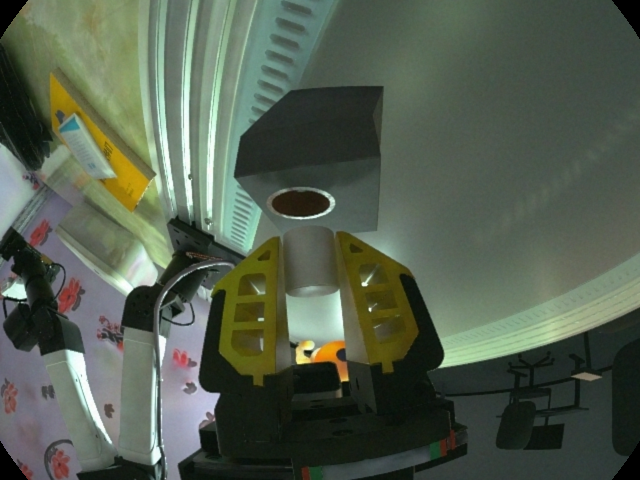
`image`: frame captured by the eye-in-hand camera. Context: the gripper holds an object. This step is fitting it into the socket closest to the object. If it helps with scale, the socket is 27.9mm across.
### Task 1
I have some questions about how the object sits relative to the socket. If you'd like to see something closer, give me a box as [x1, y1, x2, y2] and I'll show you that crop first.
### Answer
[220, 170, 390, 340]
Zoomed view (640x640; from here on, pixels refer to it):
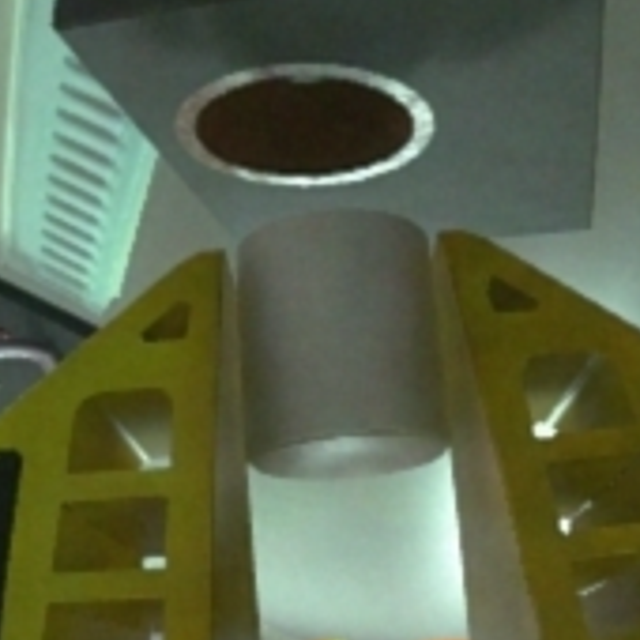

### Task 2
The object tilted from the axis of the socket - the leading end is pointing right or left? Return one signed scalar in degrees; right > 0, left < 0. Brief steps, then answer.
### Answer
Leading end at (332, 253)
20 mm back along its center line: (345, 410)
If it were straight, that would be at (335, 413)
The difference has a component of 9.9 px right
At about 8.58 px/mm, that's 9.9 / 8.58 = 1.2 mm
Its rear end leans asin(1.2 / 20) = 3° that way, so its leading end points left
Final answer: -3

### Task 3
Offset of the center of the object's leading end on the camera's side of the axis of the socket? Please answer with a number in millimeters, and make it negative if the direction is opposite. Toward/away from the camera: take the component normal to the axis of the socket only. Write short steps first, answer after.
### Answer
Leading end at (332, 253), socket at (304, 131)
Gap along the axis ≈ 15.2 mm
Pushed straight in, it lands at (330, 142)
Its miss has a component of 11.7 px farther from the camera
Scale that way ≈ 3.58 px/mm
Offset = 11.7 / 3.58 = 3.3 mm
Final answer: -3.3

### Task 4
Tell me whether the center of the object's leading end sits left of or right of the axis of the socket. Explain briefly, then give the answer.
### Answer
Leading end at (332, 253), socket at (304, 131)
Gap along the axis ≈ 15.2 mm
Pushed straight in, it lands at (330, 142)
Its miss has a component of 26.4 px right
Scale that way ≈ 7.84 px/mm
Offset = 26.4 / 7.84 = 3.4 mm
Final answer: right

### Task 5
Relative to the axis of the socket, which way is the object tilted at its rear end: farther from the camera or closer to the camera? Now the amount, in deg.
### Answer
closer, 4°

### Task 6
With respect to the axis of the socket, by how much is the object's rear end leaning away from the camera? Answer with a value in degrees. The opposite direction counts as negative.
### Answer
-4
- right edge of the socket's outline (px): (415, 130)
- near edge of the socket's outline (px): (302, 74)
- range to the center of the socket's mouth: 12.4 cm
